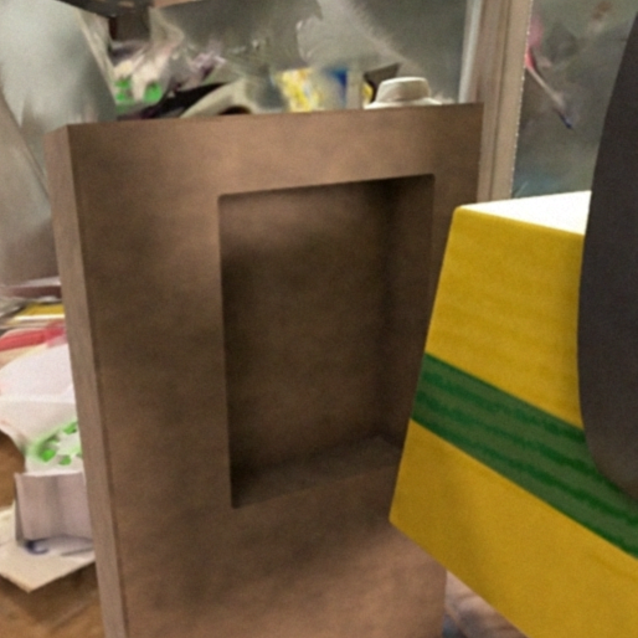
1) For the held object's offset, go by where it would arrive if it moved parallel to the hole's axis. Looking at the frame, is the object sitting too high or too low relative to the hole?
Too high
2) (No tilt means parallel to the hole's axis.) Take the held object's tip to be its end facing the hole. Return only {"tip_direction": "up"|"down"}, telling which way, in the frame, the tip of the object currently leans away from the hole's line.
{"tip_direction": "up"}
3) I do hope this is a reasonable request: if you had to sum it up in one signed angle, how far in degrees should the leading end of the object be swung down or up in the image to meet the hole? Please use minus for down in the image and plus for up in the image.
-5°
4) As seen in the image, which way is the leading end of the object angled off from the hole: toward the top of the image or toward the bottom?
top
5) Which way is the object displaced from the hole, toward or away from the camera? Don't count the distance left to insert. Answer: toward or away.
away
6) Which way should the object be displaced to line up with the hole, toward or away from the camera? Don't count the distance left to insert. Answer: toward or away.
toward
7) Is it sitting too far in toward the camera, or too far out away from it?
Too far out away from it
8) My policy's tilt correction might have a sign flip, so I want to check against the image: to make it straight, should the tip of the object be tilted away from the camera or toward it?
The tip should be tilted away from the camera.
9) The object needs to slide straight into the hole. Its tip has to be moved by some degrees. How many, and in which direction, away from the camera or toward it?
10 degrees, away from the camera.
